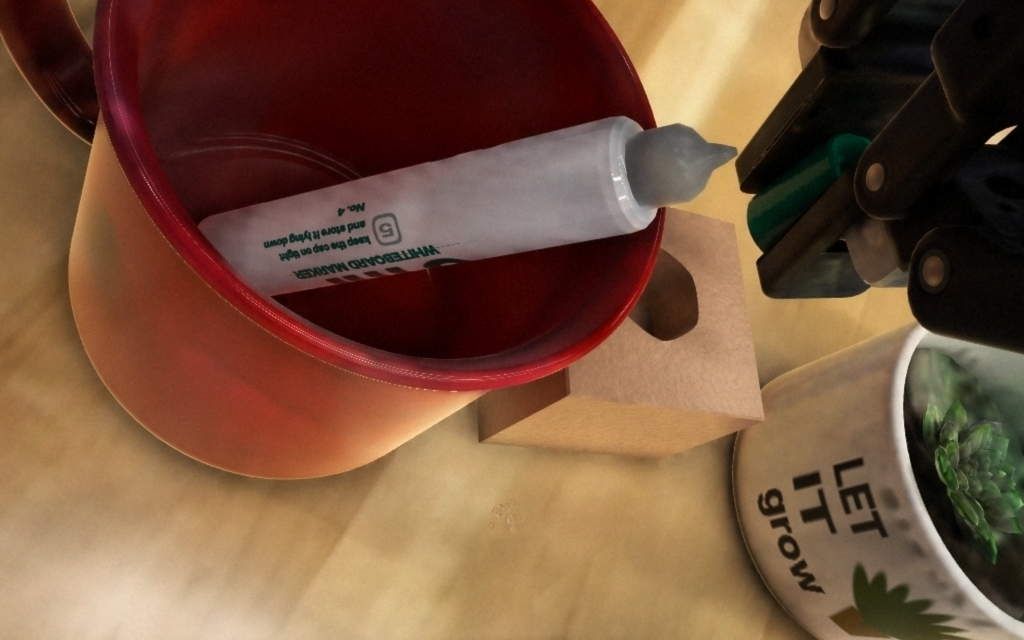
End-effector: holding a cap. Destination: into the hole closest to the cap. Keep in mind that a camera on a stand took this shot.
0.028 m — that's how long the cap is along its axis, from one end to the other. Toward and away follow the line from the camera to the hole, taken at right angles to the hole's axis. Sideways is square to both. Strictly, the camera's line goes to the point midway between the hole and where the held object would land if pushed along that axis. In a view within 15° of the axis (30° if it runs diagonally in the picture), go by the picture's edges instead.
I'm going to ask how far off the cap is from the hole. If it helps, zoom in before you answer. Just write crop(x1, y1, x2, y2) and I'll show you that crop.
crop(530, 110, 840, 420)
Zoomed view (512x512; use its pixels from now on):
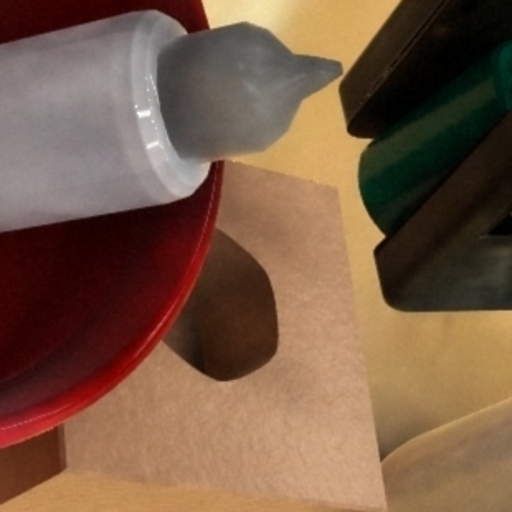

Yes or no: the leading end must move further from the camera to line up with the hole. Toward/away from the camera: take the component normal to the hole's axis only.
No

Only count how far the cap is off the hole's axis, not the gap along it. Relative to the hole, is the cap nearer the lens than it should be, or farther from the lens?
Farther

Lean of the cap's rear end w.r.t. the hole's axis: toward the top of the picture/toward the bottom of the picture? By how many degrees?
Down, 1°
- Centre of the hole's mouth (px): (211, 299)
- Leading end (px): (404, 197)
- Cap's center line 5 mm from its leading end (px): (435, 179)
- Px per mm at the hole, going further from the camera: 5.4
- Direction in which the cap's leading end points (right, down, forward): [-0.50, 0.34, 0.80]
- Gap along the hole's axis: 29 mm
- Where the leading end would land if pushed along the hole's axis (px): (251, 289)
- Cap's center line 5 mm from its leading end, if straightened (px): (435, 179)
